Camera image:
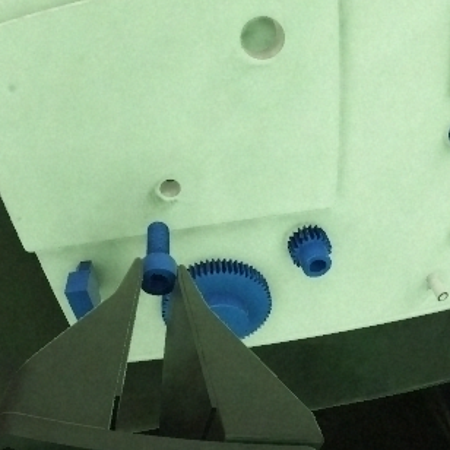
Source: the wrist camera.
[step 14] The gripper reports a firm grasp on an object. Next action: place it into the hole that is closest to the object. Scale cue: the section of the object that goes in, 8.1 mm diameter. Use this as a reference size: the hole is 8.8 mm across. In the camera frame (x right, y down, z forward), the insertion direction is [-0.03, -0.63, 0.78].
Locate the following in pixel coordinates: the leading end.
[158, 230]

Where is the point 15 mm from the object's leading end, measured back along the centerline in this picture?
[158, 256]

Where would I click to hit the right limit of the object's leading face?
[169, 229]

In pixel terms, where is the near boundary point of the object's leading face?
[157, 221]

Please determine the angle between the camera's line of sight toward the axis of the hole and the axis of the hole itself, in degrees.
31°

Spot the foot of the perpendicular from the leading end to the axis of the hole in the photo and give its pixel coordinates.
[171, 230]

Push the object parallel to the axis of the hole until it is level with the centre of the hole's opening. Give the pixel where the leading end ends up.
[158, 188]
